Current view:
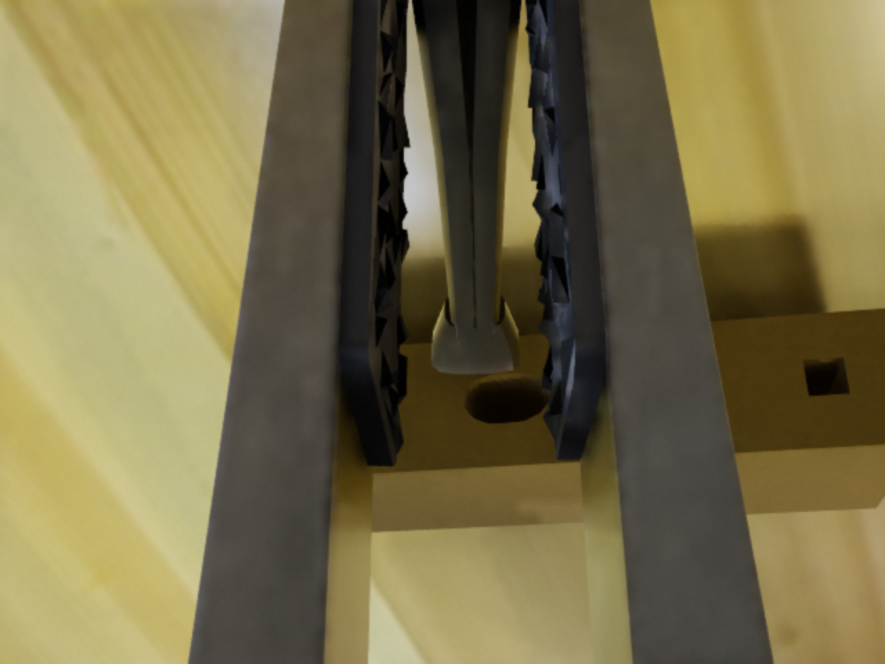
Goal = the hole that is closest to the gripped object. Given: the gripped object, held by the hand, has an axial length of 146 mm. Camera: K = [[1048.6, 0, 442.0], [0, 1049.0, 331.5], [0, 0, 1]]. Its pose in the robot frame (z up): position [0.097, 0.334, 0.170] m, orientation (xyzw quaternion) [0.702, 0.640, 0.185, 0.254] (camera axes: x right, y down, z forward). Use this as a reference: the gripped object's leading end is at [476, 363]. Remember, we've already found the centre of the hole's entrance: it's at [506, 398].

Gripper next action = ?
Swing the gripped object's tail end 10.8° left and 9.7° towards the camera, pivoting on its leading end. Shift the gripped object 2.7 mm right and 3.9 mm away from the camera. Then push it straight in.
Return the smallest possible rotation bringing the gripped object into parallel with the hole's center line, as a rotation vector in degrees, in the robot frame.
[3, 12, 7]
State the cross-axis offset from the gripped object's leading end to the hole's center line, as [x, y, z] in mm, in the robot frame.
[-2.2, 1.5, -4.0]
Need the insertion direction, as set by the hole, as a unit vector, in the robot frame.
[0.88, 0.04, -0.47]
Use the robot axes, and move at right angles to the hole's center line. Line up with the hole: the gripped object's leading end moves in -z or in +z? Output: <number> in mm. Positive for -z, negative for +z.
+4.0
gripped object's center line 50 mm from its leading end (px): [470, 97]
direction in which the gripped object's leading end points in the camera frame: [0.04, 0.61, 0.79]
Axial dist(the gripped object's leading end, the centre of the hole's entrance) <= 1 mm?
no
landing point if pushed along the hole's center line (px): [498, 423]
